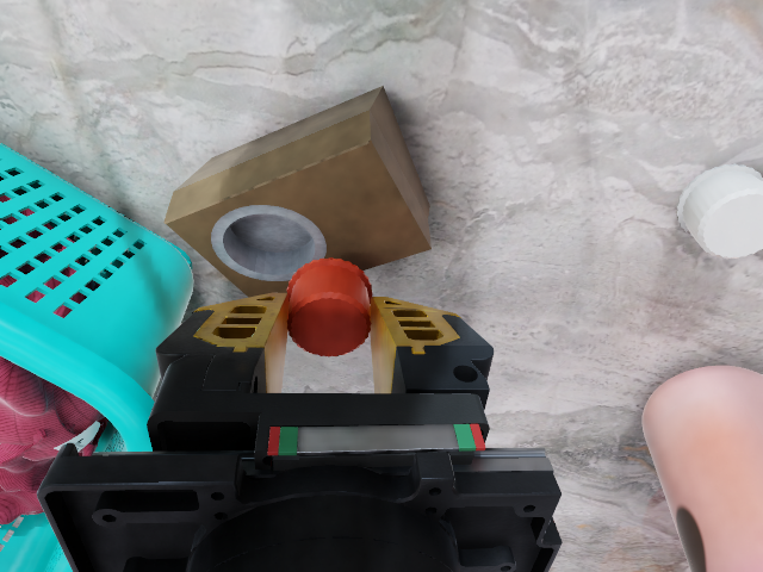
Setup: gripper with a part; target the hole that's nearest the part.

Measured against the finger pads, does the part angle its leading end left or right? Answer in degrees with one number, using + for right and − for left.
0

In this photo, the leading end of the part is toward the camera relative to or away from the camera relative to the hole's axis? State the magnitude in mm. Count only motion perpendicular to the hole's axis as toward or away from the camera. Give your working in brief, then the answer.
Leading end at (330, 293), hole at (269, 246)
Gap along the axis ≈ 17.3 mm
Pushed straight in, it lands at (331, 259)
Its miss has a component of 7.8 px away from the camera
Scale that way ≈ 1.64 px/mm
Offset = 7.8 / 1.64 = 4.8 mm
Answer: away, 4.8 mm

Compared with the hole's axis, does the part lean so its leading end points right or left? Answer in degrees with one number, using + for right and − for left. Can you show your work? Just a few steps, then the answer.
Leading end at (330, 293)
20 mm back along its center line: (329, 326)
If it were straight, that would be at (328, 338)
The difference has a component of 0.9 px left
At about 2.79 px/mm, that's 0.9 / 2.79 = 0.3 mm
Its rear end leans asin(0.3 / 20) = 1° that way, so its leading end points right
Answer: 1

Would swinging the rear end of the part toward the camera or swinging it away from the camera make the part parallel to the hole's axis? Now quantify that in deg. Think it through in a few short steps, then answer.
Leading end at (330, 293)
20 mm back along its center line: (329, 326)
If it were straight, that would be at (328, 338)
The difference has a component of 9.2 px toward the camera
At about 1.51 px/mm, that's 9.2 / 1.51 = 6.1 mm
Its rear end leans asin(6.1 / 20) = 18° that way, so its leading end points away from the camera
Answer: away, 18 degrees

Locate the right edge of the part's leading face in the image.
(372, 297)

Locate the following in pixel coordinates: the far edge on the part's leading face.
(325, 326)

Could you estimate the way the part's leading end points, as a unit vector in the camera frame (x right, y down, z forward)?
[-0.07, -0.57, 0.82]
